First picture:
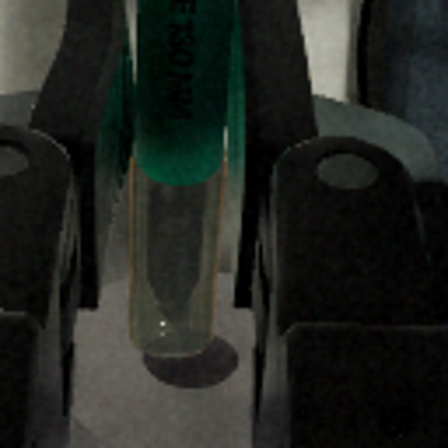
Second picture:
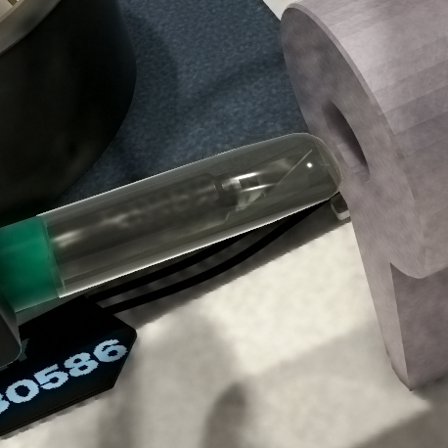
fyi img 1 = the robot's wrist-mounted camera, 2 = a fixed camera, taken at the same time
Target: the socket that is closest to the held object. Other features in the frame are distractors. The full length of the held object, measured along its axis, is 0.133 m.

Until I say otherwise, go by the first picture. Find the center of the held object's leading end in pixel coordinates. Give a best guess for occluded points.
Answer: (169, 348)
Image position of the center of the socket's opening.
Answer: (190, 358)
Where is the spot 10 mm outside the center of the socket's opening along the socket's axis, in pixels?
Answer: (193, 317)
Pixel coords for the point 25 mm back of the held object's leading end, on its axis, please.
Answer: (174, 251)
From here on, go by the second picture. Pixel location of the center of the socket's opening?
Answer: (344, 139)
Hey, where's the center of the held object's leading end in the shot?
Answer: (332, 157)
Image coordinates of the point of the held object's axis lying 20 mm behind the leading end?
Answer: (211, 199)
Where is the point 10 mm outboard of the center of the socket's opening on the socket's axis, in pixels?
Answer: (287, 164)
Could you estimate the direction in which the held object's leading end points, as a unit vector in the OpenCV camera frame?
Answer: [0.94, -0.29, 0.16]
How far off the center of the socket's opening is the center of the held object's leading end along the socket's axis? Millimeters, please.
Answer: 3.8 mm
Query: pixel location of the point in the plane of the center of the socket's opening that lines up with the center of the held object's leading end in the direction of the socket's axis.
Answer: (354, 147)
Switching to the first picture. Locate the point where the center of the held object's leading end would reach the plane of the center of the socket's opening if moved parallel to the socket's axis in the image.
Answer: (168, 364)
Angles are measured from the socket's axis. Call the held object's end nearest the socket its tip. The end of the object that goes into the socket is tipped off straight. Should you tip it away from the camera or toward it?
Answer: toward
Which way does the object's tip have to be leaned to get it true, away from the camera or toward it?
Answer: Toward
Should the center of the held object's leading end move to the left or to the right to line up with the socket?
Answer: right
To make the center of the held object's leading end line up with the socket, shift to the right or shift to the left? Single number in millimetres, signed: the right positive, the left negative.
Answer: 3.5
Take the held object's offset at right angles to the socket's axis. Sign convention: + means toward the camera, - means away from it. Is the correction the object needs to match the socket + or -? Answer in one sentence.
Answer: The correction is -.
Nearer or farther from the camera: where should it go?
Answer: farther
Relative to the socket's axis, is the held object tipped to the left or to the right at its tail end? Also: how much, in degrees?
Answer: 0 deg
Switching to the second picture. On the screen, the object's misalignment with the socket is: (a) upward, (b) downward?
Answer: (b) downward
